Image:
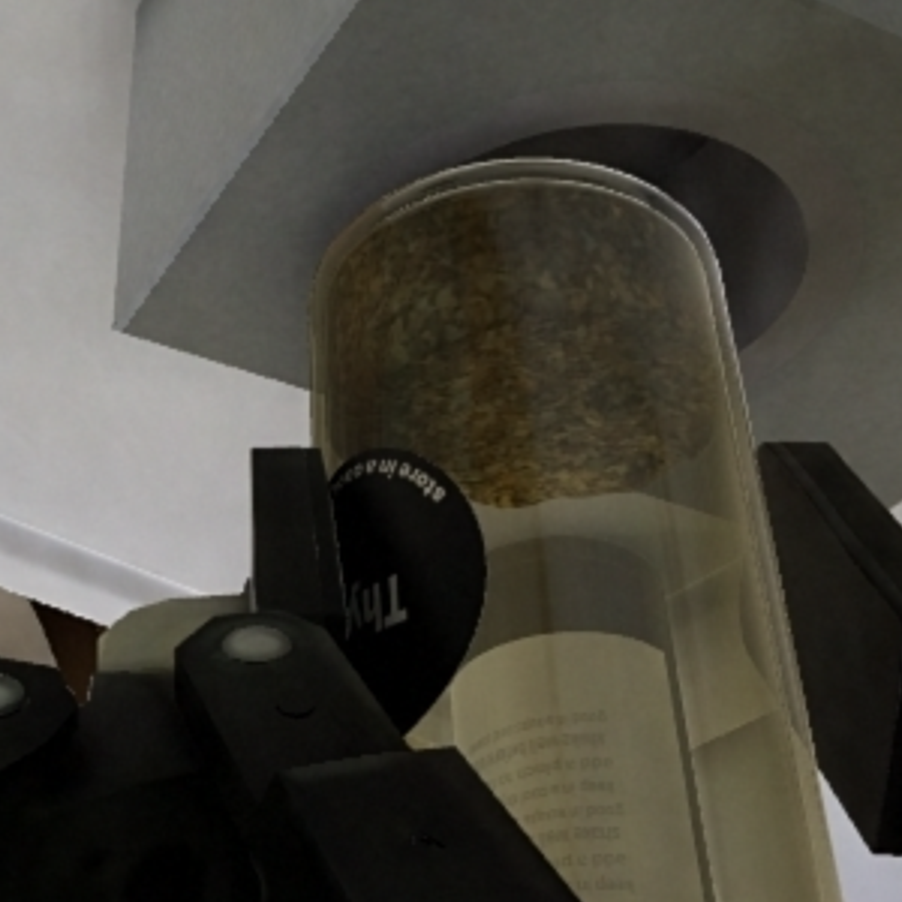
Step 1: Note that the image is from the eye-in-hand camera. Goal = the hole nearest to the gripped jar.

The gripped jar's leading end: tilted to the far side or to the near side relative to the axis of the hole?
near side

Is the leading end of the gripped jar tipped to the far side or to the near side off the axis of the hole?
near side

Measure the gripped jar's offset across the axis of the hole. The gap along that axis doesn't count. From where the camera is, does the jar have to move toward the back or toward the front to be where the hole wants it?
back

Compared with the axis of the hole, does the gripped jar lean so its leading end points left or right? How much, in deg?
0°

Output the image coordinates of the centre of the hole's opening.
[588, 276]

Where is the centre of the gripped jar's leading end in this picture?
[508, 267]

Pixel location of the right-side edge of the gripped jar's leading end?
[697, 243]

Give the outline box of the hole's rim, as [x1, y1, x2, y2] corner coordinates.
[375, 124, 807, 403]

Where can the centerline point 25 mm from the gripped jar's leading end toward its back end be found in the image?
[530, 470]

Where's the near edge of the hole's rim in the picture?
[572, 125]

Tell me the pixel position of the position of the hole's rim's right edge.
[809, 247]

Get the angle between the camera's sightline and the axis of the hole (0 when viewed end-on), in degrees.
50

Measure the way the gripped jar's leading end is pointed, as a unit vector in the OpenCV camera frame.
[-0.01, -0.81, 0.59]

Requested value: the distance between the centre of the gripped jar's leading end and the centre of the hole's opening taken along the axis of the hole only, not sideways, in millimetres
1.5

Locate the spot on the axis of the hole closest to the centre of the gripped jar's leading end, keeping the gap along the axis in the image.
[590, 286]

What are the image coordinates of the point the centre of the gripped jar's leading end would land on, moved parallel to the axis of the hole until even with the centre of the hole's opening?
[507, 257]
